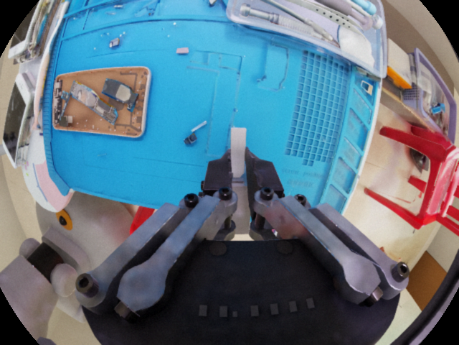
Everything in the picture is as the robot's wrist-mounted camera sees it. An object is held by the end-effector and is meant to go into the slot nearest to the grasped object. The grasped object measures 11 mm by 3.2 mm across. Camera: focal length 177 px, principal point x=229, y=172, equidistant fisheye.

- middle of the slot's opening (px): x=236, y=182
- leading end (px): x=236, y=177
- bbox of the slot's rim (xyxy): [228, 181, 244, 183]
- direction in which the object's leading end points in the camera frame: [-0.02, 0.93, 0.36]
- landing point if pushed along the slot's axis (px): x=236, y=178
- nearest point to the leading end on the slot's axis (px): x=236, y=180
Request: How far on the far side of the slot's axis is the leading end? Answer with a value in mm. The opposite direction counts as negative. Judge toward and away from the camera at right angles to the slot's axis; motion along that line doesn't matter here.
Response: +6.7
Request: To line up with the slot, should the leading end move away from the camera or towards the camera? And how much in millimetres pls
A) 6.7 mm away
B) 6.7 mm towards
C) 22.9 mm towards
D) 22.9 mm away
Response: B
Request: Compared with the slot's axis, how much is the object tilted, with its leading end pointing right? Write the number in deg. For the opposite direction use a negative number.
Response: 0
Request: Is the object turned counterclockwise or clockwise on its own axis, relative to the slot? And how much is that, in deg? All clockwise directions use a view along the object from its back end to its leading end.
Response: Can't tell exactly from this view: probably between 20° clockwise and 14° counterclockwise. A closer look or another angle would help.
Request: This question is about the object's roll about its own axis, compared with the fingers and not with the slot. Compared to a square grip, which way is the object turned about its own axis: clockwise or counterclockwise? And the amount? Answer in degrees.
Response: Hard to tell from this view: somewhere between 12° clockwise and 21° counterclockwise. I'd look again from closer, or from another side.
